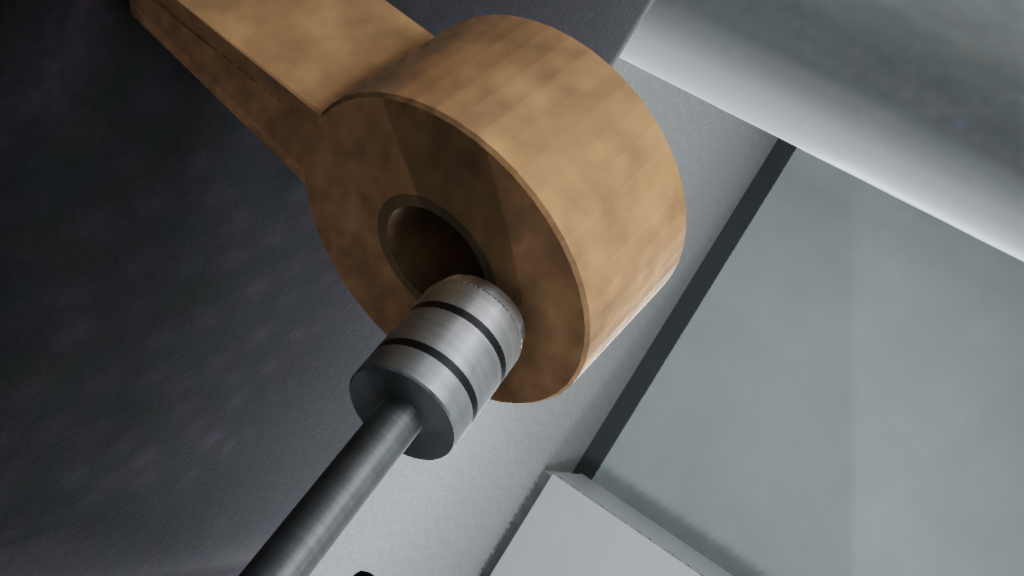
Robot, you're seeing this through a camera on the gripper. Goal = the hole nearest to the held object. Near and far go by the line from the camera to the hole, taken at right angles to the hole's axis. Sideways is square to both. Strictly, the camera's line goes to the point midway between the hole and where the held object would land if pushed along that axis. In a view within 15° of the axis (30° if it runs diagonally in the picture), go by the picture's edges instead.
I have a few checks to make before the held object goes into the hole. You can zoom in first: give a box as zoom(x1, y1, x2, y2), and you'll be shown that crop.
zoom(140, 16, 700, 576)
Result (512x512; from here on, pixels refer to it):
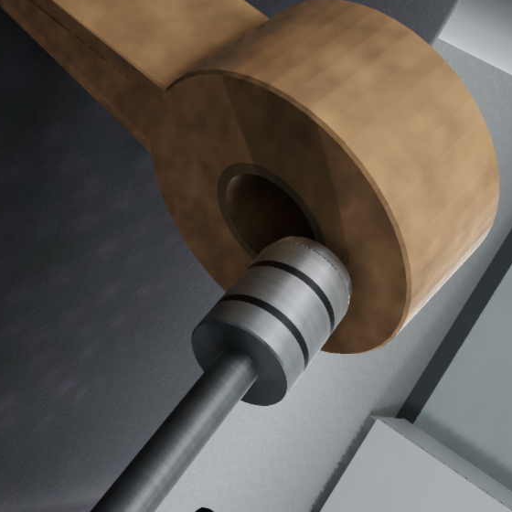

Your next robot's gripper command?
Tilt the held object's tail end 7° up in the image and 8° farther from the camera, pivoting on its leading end. Shift the held object 11.3 mm up in the image and 3.4 mm farther from the camera. Then guide it straight in.

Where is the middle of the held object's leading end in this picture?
[310, 273]

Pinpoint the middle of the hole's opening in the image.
[269, 224]

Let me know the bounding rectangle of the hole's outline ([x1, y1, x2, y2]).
[226, 173, 315, 272]

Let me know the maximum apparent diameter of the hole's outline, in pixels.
117 px

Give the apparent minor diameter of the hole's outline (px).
64 px

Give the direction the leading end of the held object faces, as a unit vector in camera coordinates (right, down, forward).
[0.45, -0.58, 0.68]

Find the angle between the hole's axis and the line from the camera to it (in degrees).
57°

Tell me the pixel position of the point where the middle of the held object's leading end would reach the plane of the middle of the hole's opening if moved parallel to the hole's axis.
[320, 264]
